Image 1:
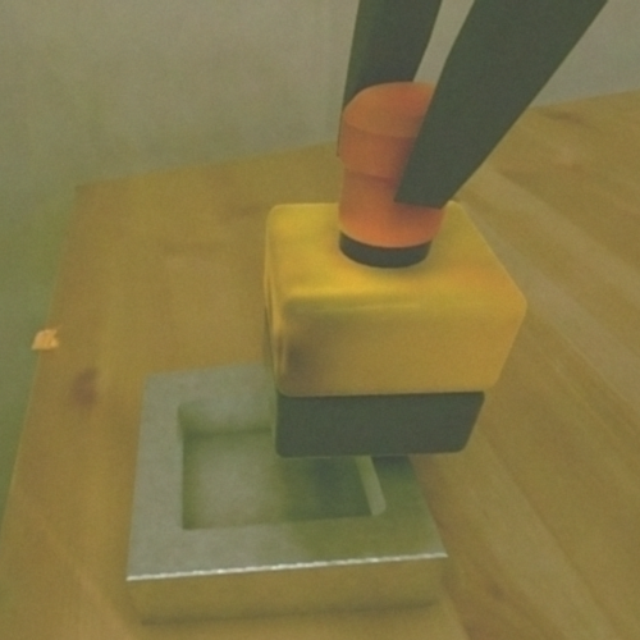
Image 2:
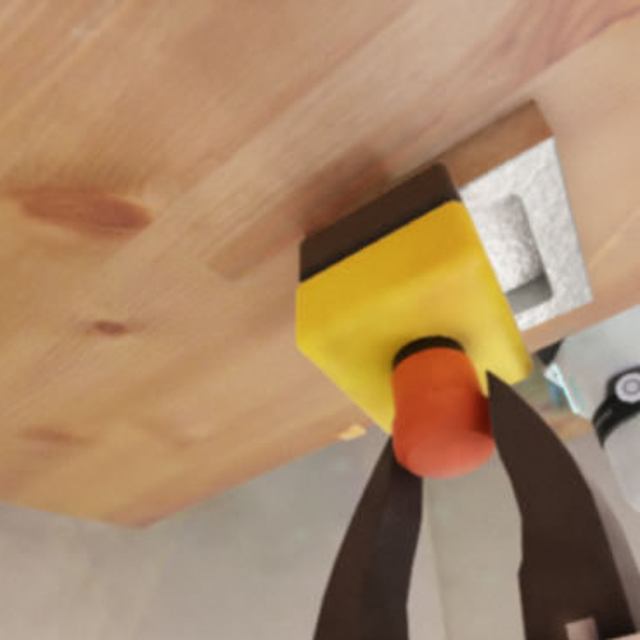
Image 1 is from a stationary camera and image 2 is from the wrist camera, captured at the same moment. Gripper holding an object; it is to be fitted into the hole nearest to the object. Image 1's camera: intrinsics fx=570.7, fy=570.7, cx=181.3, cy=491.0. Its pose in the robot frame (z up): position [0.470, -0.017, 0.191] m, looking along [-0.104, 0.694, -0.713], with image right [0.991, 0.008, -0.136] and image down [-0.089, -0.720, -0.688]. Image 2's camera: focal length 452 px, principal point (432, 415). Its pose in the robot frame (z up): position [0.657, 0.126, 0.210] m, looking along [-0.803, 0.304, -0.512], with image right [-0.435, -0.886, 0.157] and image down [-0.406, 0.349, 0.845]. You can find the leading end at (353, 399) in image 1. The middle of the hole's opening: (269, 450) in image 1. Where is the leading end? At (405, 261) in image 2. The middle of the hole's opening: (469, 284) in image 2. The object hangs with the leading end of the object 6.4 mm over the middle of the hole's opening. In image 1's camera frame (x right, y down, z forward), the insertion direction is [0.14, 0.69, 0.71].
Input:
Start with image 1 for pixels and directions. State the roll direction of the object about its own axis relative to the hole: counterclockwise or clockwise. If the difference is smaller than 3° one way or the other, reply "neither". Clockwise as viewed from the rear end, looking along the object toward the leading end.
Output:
neither

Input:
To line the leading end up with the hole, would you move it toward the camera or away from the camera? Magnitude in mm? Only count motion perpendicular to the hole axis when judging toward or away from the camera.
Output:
toward, 25.5 mm

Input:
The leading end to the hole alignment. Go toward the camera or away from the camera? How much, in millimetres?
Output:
toward, 25.5 mm
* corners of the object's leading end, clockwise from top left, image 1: (263, 355), (418, 347), (466, 455), (276, 462)
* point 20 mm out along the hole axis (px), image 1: (267, 412)
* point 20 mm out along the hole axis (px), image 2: (477, 311)
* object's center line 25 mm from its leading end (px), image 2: (412, 296)
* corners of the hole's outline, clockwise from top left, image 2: (367, 269), (518, 189), (555, 297), (435, 351)
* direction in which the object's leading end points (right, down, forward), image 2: [-0.16, -0.81, 0.57]
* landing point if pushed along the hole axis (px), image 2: (403, 253)
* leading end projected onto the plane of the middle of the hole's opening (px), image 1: (352, 411)

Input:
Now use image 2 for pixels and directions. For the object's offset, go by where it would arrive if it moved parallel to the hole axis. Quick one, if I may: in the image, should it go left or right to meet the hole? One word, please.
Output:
right

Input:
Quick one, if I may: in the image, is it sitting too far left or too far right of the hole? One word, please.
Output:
left
